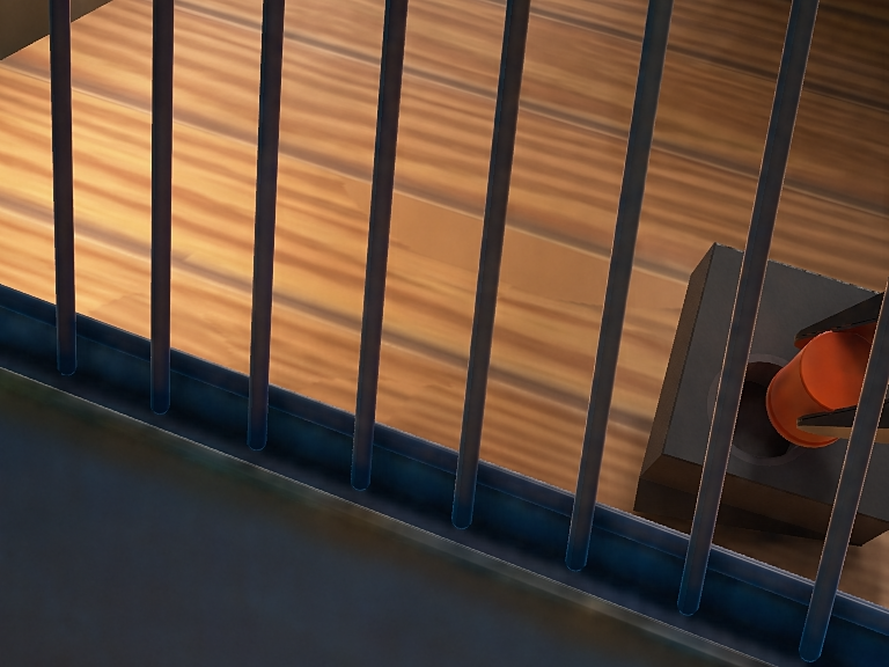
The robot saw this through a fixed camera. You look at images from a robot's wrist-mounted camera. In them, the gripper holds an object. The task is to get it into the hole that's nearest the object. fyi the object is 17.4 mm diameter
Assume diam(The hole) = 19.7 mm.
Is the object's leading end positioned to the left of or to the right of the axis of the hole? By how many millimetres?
7.6 mm right
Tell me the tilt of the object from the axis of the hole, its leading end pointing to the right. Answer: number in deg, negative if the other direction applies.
+1
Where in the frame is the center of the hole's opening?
(763, 409)
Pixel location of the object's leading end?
(808, 405)
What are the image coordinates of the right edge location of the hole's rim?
(812, 410)
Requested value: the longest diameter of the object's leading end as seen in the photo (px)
90
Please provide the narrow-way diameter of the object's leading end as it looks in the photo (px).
82
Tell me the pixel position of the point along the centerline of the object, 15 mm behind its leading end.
(830, 384)
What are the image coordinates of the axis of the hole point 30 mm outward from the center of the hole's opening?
(807, 368)
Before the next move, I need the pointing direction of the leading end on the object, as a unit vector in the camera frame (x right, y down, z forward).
[-0.08, 0.30, 0.95]
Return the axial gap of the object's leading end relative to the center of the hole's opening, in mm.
5.3
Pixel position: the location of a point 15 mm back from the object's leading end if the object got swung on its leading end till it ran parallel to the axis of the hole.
(832, 385)
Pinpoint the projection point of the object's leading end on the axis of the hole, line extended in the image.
(771, 402)
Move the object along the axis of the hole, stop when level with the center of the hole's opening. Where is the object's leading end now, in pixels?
(801, 411)
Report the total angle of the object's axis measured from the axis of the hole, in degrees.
2
